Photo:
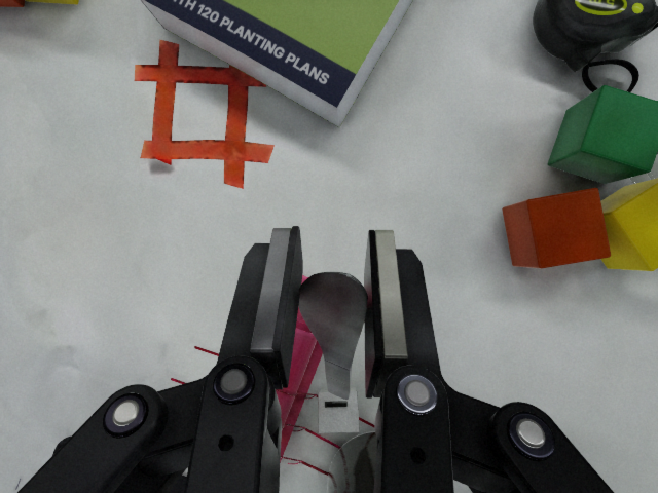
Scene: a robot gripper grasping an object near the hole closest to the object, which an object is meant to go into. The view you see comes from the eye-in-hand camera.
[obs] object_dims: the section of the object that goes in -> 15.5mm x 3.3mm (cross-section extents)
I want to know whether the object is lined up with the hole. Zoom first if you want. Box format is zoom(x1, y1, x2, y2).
zoom(290, 340, 400, 450)
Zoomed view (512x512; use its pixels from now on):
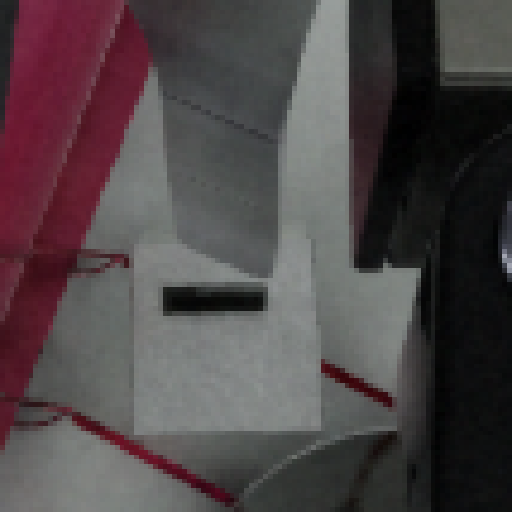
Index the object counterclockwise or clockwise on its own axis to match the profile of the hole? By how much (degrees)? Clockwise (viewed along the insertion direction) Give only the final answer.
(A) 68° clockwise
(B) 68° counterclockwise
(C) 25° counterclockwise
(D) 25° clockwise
C
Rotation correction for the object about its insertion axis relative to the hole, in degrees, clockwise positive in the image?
-25
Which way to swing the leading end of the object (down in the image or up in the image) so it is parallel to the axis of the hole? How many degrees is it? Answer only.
2° up
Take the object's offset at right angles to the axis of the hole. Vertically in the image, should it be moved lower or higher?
Lower
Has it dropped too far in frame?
No
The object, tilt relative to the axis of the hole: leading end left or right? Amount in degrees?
1° right
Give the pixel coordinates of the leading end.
[226, 252]
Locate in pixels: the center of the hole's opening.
[214, 298]
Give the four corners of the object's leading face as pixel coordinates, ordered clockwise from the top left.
[191, 224], [269, 259], [261, 280], [183, 245]
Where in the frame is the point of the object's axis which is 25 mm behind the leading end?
[224, 229]
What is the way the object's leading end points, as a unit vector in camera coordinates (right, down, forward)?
[0.03, 0.46, 0.89]
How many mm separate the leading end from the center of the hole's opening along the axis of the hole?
Can't tell exactly when looking along the axis: probably 3 to 35 mm. A look from the side would settle it.
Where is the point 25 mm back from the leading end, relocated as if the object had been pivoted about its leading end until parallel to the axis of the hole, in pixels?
[226, 236]
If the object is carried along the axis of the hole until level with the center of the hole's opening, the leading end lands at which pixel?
[226, 261]
